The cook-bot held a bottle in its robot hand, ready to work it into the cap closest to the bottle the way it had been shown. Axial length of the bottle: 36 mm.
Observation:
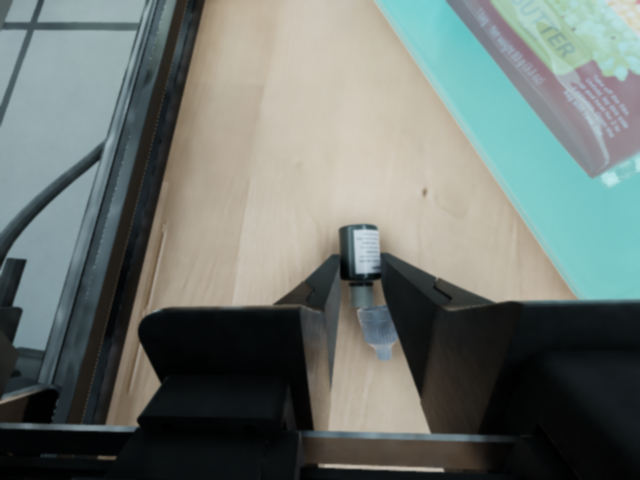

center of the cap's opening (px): (375, 308)
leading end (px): (361, 305)
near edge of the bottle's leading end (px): (361, 307)
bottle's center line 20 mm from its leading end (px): (359, 261)
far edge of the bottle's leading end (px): (361, 303)
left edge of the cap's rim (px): (359, 310)
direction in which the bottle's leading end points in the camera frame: [0.03, 0.99, -0.13]
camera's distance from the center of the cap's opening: 11.2 cm
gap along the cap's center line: 0.21 cm
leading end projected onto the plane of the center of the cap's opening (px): (362, 310)
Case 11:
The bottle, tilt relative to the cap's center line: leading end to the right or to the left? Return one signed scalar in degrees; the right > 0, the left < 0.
-6.8
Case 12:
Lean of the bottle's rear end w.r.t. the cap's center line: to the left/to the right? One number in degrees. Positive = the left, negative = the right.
-6.8
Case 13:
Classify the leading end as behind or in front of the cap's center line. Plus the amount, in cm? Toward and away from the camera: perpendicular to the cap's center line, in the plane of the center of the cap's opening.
Hard to tell from this view: somewhere between 1.00 cm in front and 0.40 cm behind. I'd look again from closer, or from another side.
